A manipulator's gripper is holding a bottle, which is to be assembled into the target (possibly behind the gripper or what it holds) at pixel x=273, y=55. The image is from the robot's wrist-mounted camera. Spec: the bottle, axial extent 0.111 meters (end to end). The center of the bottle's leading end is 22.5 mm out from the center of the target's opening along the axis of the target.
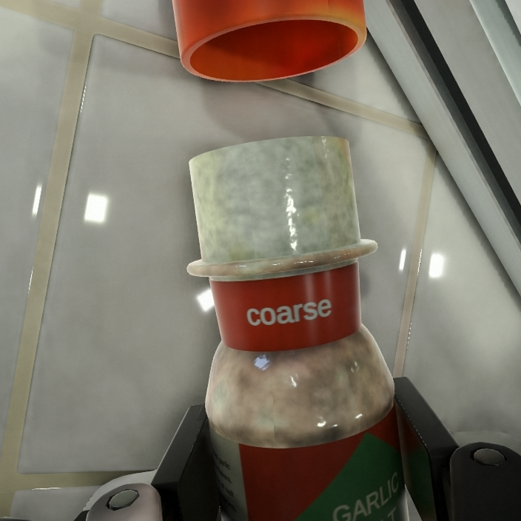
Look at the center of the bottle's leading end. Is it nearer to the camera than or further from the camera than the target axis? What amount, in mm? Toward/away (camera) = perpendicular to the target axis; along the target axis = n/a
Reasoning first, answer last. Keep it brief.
Leading end at (268, 154), target at (273, 55)
Gap along the axis ≈ 22.5 mm
Pushed straight in, it lands at (256, 58)
Its miss has a component of 0.7 px further from the camera
Scale that way ≈ 1.4 px/mm
Offset = 0.7 / 1.4 = 0.5 mm
Answer: Further, 0.5 mm
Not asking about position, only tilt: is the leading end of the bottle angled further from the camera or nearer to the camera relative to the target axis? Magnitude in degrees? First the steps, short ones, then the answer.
Leading end at (268, 154)
50 mm back along its center line: (295, 361)
If it were straight, that would be at (294, 357)
The difference has a component of 3.8 px nearer to the camera
At about 1.48 px/mm, that's 3.8 / 1.48 = 2.6 mm
Its tail end leans asin(2.6 / 50) = 3° that way, so its leading end points further from the camera
Answer: Further, 3 degrees
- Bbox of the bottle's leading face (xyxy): [189, 135, 348, 168]
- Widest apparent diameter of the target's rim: 169 px
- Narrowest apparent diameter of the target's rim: 57 px
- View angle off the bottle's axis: 81 degrees
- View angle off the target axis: 72 degrees
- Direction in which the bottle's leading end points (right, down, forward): [-0.13, -0.99, -0.03]
